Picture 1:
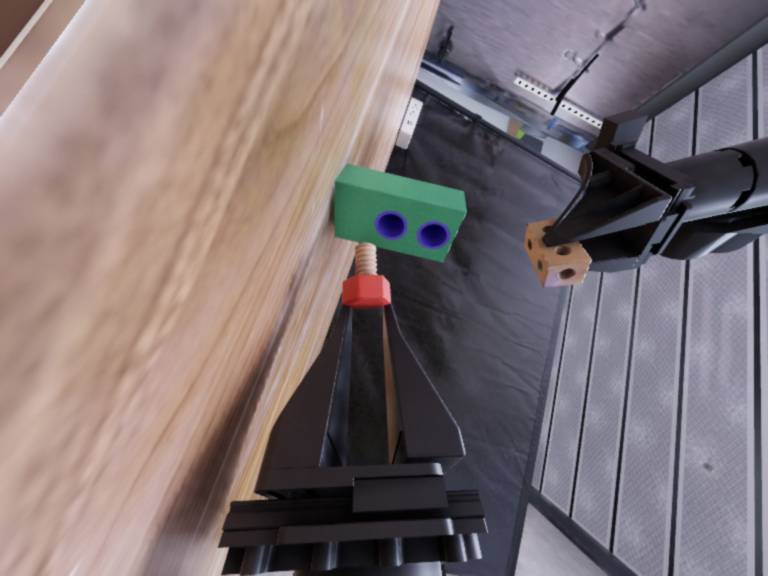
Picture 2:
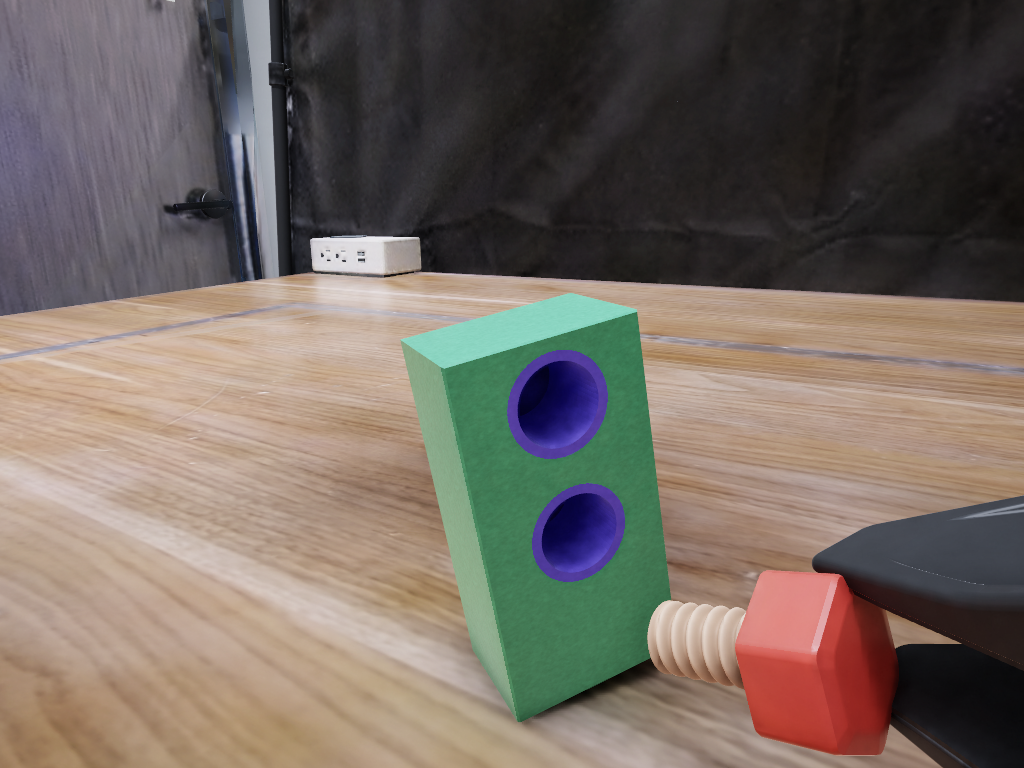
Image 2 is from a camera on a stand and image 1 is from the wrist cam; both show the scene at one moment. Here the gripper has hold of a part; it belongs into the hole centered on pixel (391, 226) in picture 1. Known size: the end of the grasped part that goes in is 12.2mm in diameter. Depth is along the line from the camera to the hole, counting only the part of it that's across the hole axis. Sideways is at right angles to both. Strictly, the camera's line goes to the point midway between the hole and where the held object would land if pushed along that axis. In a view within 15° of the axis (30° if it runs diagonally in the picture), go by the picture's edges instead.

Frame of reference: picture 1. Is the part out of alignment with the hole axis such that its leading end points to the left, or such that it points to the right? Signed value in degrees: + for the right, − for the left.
-18

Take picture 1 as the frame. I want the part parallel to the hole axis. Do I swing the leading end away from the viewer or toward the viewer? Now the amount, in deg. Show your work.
If it were straight, the part would be seen about 40° from end-on
It's seen about 62° from end-on
Its back end leans 62 - 40 = 22° away from the viewer, so its leading end points toward the viewer
Answer: Away, 22 degrees

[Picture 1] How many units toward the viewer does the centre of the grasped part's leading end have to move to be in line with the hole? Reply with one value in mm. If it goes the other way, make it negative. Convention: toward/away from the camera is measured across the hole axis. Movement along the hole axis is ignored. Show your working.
Picture 1: leading end at [365, 246], hole at [391, 226]
Picture 2: leading end at [665, 636], hole at [579, 533]
Let g be the gap along the axis, d the offset away from picture 1's camera, and s the offset to the right in picture 1
s ≈ -10.9 mm
In picture 1 it looks 15.0 mm out along the axis: 0.55 g + 0.84 d + 0.05 s = 15.0
In picture 2 it looks 3.9 mm across the axis (down is positive): -0.77 d - 0.64 s = 3.9
Solving: g = 22.2 mm, d = 4.0 mm
Answer: 4.0

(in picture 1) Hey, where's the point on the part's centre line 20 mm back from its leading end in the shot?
[366, 279]

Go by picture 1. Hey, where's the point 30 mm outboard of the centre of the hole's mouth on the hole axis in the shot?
[383, 256]

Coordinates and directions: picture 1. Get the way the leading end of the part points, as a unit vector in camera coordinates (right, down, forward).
[-0.05, -0.95, 0.31]

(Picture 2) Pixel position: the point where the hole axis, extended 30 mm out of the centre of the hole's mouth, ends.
[672, 612]

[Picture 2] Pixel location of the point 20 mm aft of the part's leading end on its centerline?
[770, 651]

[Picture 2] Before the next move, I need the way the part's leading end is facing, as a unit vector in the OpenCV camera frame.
[-0.65, 0.14, 0.74]

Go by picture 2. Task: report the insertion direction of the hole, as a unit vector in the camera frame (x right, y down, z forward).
[-0.40, -0.23, 0.89]

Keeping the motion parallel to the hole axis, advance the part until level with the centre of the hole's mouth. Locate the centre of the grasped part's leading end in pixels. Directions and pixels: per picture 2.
[600, 576]

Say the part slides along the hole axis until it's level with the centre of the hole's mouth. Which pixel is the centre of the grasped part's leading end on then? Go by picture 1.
[373, 225]
